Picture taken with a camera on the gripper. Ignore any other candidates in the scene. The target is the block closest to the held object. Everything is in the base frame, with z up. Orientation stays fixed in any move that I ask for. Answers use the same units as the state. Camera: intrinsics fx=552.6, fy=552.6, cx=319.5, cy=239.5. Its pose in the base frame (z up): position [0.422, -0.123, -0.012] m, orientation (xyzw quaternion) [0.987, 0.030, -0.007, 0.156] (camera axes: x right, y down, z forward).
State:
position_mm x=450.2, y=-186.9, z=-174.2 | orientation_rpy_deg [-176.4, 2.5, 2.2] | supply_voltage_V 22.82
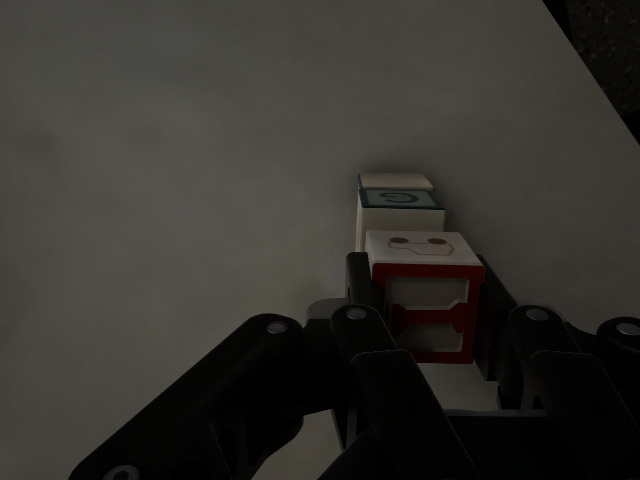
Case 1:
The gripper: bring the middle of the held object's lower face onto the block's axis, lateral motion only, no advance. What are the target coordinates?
x=449.8, y=-185.2, z=-174.2
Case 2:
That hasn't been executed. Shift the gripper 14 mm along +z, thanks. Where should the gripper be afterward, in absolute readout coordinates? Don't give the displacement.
x=450.2, y=-186.9, z=-160.2
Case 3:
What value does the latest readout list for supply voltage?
22.82 V
